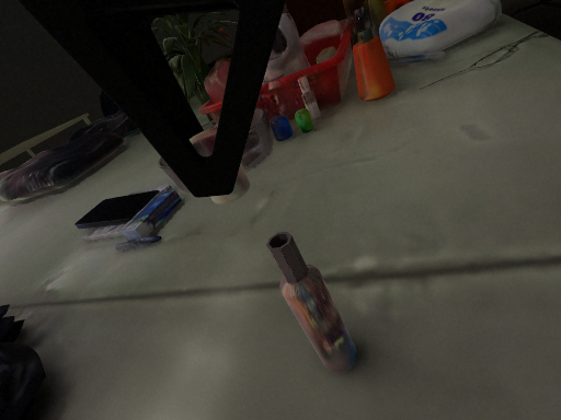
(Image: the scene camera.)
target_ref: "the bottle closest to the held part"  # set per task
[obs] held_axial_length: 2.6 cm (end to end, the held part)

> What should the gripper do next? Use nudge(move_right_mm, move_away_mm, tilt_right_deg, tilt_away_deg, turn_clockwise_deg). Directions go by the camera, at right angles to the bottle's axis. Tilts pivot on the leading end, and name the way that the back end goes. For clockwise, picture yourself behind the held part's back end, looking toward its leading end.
nudge(7.9, -0.3, -3, -2, 0)
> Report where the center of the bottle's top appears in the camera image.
[278, 240]
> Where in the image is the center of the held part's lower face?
[232, 193]
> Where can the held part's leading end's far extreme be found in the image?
[229, 187]
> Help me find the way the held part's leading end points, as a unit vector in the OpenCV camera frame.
[0.35, 0.81, 0.48]
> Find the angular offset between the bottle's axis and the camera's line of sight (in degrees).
54
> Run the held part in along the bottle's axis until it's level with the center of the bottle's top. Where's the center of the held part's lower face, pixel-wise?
[263, 248]
